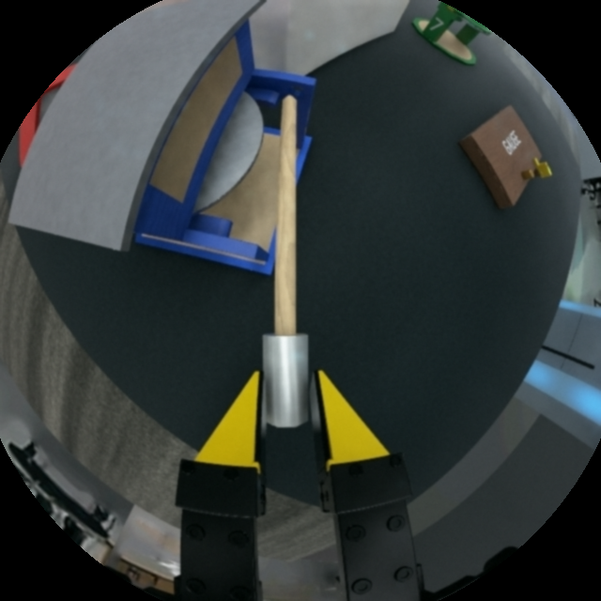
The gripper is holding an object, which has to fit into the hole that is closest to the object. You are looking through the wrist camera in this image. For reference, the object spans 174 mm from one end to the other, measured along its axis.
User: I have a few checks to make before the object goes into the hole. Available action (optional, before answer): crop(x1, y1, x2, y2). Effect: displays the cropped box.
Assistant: crop(240, 40, 340, 140)
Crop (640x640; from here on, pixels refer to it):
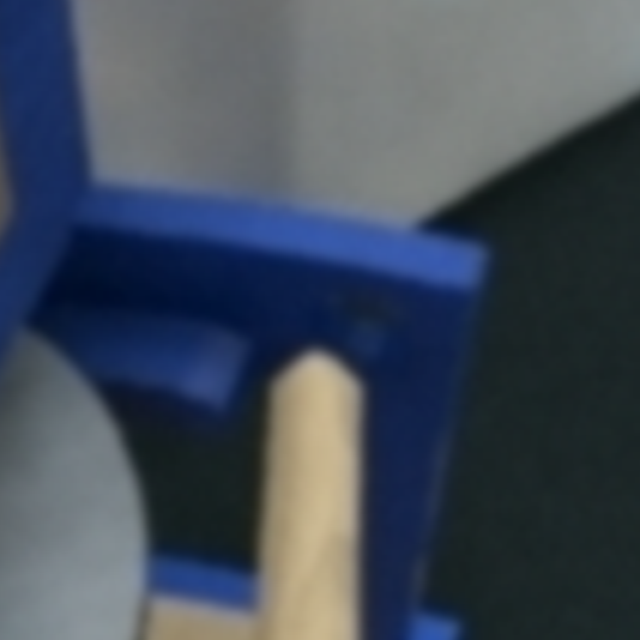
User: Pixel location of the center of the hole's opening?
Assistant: (358, 333)
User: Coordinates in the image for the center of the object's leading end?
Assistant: (316, 365)
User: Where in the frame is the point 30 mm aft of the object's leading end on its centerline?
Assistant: (309, 545)
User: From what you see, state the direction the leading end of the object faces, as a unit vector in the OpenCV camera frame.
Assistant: [0.00, -1.00, 0.09]
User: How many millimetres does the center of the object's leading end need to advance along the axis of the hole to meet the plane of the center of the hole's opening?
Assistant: 14.8 mm
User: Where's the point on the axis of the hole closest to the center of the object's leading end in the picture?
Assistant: (318, 424)
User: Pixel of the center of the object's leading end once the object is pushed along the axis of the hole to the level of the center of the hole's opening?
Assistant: (359, 274)
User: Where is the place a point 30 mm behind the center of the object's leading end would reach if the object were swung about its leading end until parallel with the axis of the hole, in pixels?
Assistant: (222, 588)
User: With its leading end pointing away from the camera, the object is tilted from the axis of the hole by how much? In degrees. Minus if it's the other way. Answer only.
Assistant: 17.5
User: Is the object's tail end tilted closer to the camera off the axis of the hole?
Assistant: Yes
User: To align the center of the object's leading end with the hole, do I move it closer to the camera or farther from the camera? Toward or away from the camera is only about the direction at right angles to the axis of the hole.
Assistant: Farther
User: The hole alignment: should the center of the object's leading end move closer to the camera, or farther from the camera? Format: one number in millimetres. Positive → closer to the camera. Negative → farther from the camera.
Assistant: -9.6
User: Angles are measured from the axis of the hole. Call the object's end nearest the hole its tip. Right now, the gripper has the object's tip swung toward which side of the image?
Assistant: Left
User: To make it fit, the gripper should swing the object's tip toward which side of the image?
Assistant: Right
